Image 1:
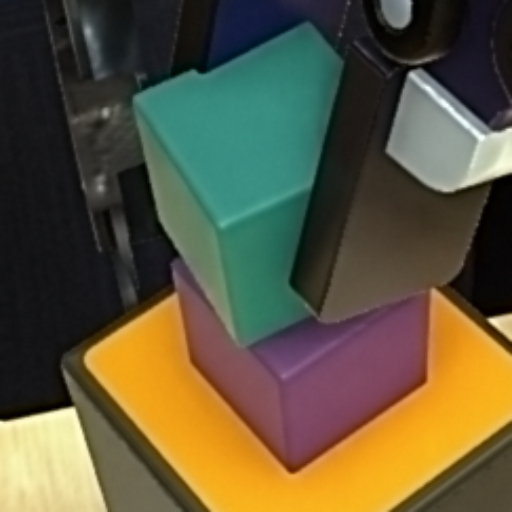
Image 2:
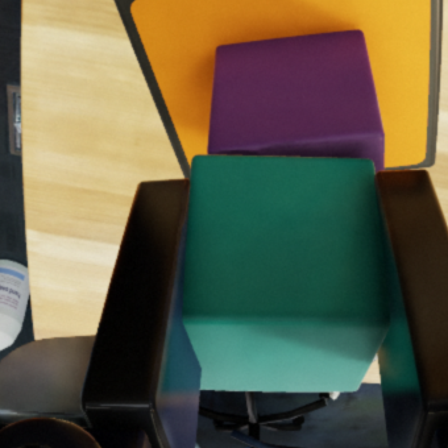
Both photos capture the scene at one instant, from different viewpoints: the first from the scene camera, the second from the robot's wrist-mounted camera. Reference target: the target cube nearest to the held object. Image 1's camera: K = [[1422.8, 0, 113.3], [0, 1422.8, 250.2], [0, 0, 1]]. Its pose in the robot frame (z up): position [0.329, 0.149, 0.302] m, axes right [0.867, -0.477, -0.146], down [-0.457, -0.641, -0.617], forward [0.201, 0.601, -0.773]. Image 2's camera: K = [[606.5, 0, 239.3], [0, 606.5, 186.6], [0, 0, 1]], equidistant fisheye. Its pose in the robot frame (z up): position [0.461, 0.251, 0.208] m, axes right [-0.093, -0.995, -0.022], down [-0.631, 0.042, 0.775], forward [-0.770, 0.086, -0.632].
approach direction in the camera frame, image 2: [0.02, -0.77, 0.63]
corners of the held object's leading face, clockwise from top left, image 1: (158, 221), (319, 148), (413, 270), (239, 352)
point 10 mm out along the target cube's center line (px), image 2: (306, 254)
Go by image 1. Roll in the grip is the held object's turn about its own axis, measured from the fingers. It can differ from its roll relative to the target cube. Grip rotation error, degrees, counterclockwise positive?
-5°
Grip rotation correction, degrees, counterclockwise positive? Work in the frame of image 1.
+5°
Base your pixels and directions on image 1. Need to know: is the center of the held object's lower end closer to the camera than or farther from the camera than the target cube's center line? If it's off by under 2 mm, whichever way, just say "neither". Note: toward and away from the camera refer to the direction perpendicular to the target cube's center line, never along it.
farther
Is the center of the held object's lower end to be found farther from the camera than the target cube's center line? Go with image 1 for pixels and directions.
yes
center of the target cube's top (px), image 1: (298, 268)
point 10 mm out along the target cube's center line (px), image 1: (295, 221)
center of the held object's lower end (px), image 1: (281, 245)
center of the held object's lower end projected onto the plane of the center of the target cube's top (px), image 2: (279, 200)
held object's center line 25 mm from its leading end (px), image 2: (280, 361)
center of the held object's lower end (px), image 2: (279, 207)
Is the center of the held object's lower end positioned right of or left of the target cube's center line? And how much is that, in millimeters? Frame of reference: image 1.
left, 2.0 mm
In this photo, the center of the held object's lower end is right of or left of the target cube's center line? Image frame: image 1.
left
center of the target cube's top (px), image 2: (303, 199)
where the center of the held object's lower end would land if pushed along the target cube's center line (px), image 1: (282, 251)
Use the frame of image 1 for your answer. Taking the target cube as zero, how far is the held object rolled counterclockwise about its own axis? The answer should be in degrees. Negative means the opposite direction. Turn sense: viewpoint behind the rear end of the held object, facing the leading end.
-10
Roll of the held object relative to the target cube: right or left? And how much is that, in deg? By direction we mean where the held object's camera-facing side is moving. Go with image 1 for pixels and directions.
left, 10°
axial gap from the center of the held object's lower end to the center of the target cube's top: 1.3 mm
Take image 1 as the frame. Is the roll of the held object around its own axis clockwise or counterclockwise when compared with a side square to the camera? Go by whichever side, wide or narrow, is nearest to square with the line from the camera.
counterclockwise
